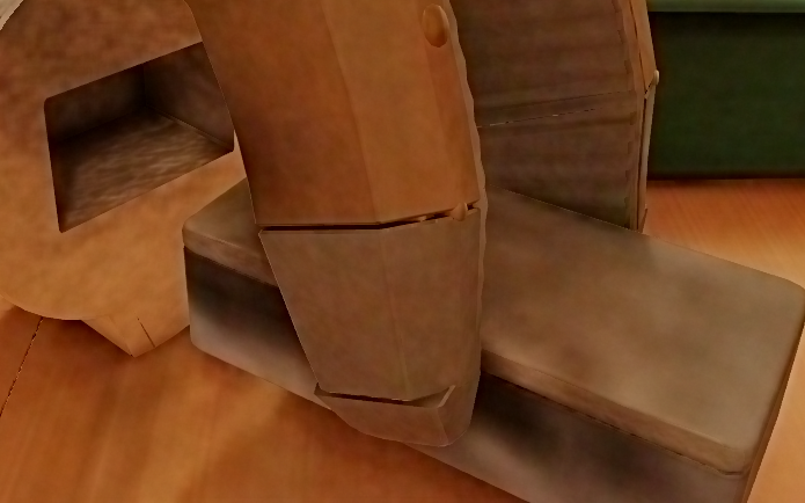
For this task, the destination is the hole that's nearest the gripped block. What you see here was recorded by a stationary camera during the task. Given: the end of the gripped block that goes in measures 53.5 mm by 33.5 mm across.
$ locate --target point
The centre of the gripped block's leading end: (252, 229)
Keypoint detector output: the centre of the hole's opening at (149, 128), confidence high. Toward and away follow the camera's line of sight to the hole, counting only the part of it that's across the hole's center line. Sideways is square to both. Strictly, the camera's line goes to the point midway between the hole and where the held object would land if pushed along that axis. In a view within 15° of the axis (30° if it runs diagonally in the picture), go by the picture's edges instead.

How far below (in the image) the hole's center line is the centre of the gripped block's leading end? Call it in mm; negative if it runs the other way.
9.8
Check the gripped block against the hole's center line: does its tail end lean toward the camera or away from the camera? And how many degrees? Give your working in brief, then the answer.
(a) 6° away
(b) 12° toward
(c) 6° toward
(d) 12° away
If it were straight, the gripped block would be seen about 53° from end-on
It's seen about 59° from end-on
Its tail end leans 59 - 53 = 6° away from the camera, so its leading end points toward the camera
Answer: a
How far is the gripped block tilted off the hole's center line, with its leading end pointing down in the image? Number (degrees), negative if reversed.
6
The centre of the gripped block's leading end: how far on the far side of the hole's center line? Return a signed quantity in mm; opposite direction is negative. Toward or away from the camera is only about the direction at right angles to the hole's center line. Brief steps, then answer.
Leading end at (252, 229), hole at (149, 128)
Gap along the axis ≈ 28.5 mm
Pushed straight in, it lands at (174, 186)
Its miss has a component of 51.2 px away from the camera
Scale that way ≈ 2.79 px/mm
Offset = 51.2 / 2.79 = 18.4 mm
Answer: 18.4
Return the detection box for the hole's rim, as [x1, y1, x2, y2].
[42, 30, 234, 234]
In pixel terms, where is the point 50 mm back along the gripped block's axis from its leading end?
(432, 299)
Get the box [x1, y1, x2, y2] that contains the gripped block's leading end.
[176, 126, 312, 341]
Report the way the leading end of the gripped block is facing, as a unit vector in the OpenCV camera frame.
[-0.86, -0.27, 0.43]
